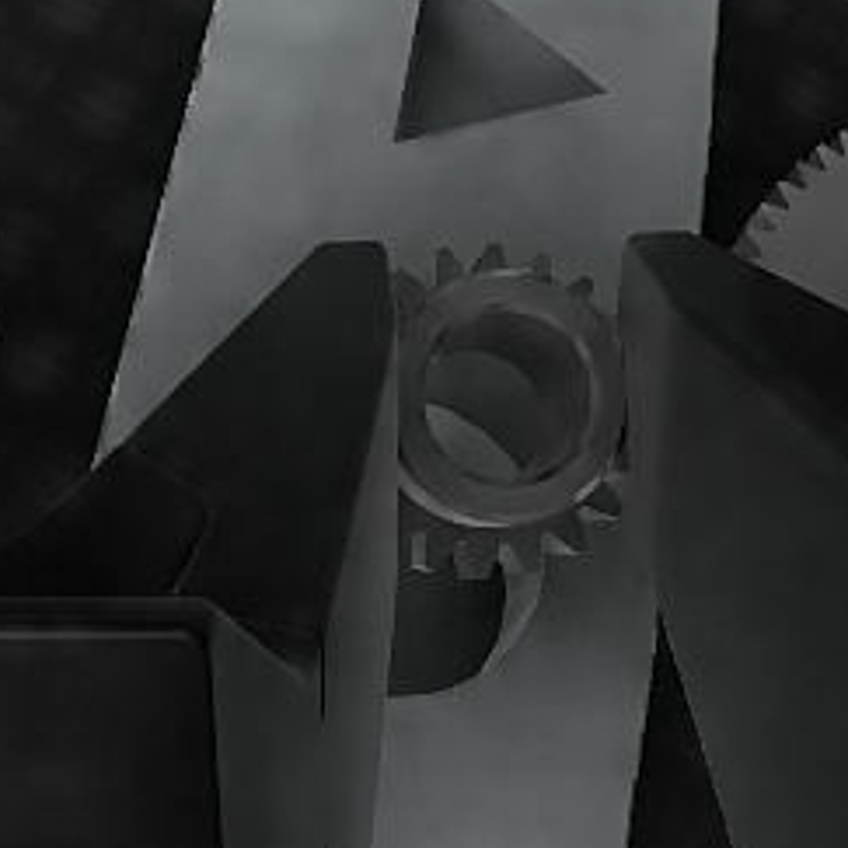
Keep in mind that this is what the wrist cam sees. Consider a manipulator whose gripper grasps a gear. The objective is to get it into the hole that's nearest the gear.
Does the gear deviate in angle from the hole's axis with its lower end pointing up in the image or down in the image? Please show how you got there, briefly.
Lower end at (471, 422)
20 mm back along its center line: (507, 395)
If it were straight, that would be at (544, 310)
The difference has a component of 81.0 px down in the image
At about 15.03 px/mm, that's 81.0 / 15.03 = 5.4 mm
Its back end leans asin(5.4 / 20) = 16° that way, so its lower end points up in the image
So: Up

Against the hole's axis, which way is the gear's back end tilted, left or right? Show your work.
Lower end at (471, 422)
20 mm back along its center line: (507, 395)
If it were straight, that would be at (544, 310)
The difference has a component of 38.1 px left
At about 15.67 px/mm, that's 38.1 / 15.67 = 2.4 mm
Its back end leans asin(2.4 / 20) = 7° that way, so its lower end points right
So: Left

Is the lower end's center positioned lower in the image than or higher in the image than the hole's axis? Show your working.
Lower end at (471, 422), hole at (392, 543)
Gap along the axis ≈ 10.2 mm
Pushed straight in, it lands at (441, 468)
Its miss has a component of 76.6 px up in the image
Scale that way ≈ 12.42 px/mm
Offset = 76.6 / 12.42 = 6.2 mm
So: Higher

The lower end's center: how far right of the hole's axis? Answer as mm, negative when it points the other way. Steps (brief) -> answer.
Lower end at (471, 422), hole at (392, 543)
Gap along the axis ≈ 10.2 mm
Pushed straight in, it lands at (441, 468)
Its miss has a component of 51.7 px right
Scale that way ≈ 12.83 px/mm
Offset = 51.7 / 12.83 = 4.0 mm
So: 4.0
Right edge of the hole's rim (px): (545, 545)
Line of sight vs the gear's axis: 8°
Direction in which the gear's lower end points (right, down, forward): [0.01, 0.23, 0.97]
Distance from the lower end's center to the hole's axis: 7.4 mm
